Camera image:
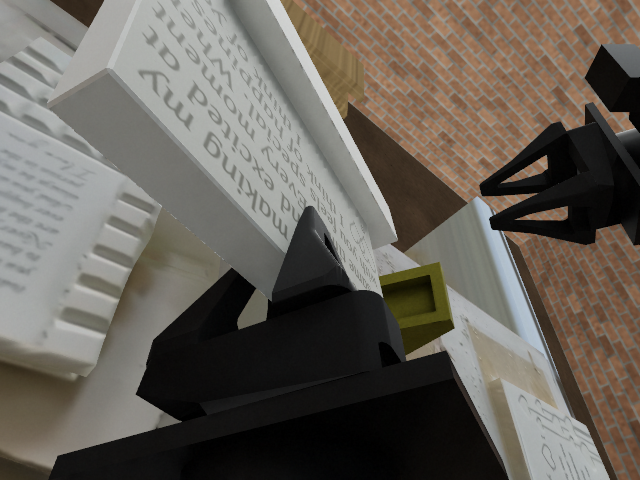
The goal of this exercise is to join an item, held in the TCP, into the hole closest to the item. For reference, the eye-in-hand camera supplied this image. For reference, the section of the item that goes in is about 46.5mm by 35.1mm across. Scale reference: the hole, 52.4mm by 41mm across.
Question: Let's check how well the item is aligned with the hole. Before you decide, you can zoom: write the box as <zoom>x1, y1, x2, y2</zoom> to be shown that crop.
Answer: <zoom>210, 30, 540, 360</zoom>
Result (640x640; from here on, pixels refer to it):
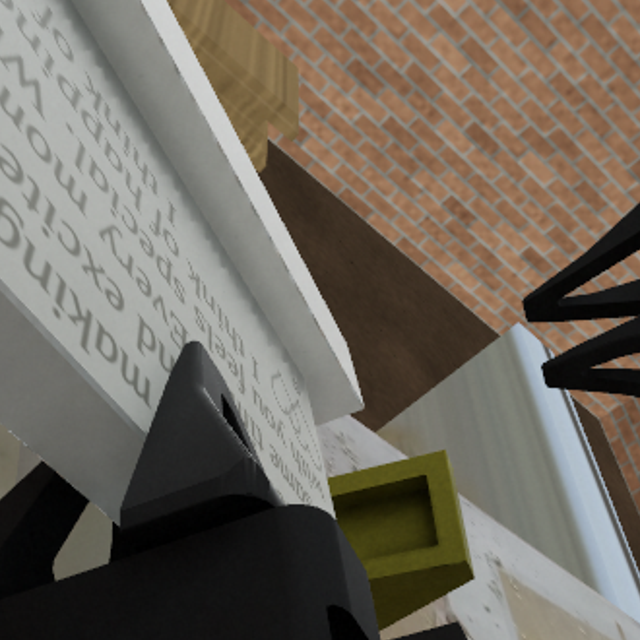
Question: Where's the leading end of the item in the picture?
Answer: x=301, y=396
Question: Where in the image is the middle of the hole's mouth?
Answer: x=379, y=520
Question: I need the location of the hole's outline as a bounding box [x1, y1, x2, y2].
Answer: [326, 474, 438, 567]
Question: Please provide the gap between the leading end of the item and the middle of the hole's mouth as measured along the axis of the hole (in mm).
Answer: 102.6 mm
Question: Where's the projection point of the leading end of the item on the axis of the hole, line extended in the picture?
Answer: x=306, y=390
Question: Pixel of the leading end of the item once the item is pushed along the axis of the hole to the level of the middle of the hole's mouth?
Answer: x=375, y=525
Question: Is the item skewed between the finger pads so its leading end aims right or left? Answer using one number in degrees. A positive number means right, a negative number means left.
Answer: 0
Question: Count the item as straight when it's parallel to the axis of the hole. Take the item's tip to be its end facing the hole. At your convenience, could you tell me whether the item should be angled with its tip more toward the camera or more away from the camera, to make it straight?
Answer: Toward
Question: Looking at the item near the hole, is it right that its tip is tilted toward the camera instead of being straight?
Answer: No
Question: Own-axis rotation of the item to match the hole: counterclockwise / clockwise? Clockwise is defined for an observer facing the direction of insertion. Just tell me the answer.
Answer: clockwise
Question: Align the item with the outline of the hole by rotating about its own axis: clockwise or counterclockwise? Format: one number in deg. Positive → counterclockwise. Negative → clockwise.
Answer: -6
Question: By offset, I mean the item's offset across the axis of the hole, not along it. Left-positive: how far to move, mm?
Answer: -2.9 mm
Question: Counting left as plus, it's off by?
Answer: 2.9 mm
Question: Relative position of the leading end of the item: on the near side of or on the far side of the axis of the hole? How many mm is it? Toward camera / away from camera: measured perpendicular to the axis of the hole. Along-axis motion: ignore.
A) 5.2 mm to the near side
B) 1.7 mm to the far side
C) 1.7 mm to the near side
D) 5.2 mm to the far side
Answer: C
